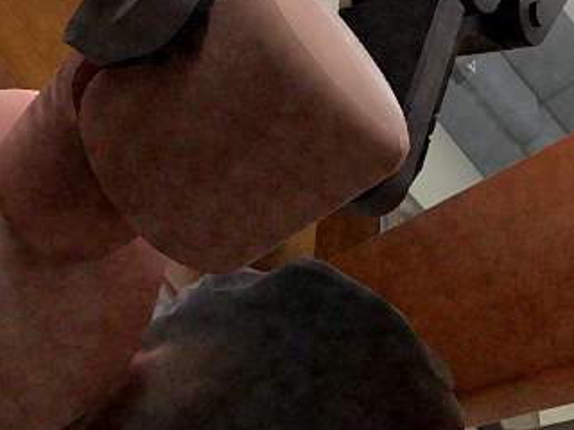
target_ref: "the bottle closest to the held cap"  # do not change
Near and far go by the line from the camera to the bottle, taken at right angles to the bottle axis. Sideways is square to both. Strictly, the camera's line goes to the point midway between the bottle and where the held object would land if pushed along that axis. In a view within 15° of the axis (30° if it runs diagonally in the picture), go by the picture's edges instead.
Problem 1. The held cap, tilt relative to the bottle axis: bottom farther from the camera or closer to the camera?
closer

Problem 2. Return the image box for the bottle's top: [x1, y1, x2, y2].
[58, 37, 221, 198]

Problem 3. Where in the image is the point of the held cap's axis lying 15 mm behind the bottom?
(259, 100)

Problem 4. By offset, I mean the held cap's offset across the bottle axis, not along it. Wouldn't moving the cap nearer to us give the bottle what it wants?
No

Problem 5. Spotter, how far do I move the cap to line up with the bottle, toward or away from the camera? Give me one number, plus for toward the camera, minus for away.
-8.1 mm

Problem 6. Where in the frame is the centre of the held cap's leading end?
(182, 161)

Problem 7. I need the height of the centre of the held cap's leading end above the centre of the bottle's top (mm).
5.6

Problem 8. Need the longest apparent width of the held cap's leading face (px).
242

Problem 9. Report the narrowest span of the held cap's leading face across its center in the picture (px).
134

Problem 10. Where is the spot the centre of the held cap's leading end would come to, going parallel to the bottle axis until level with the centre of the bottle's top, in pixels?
(160, 179)

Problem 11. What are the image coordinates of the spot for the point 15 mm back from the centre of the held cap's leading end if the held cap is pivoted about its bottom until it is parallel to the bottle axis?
(251, 104)

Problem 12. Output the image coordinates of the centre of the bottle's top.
(148, 112)

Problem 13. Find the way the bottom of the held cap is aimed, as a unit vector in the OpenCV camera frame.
[-0.73, 0.57, 0.37]

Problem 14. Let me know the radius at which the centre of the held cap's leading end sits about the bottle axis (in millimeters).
12.0
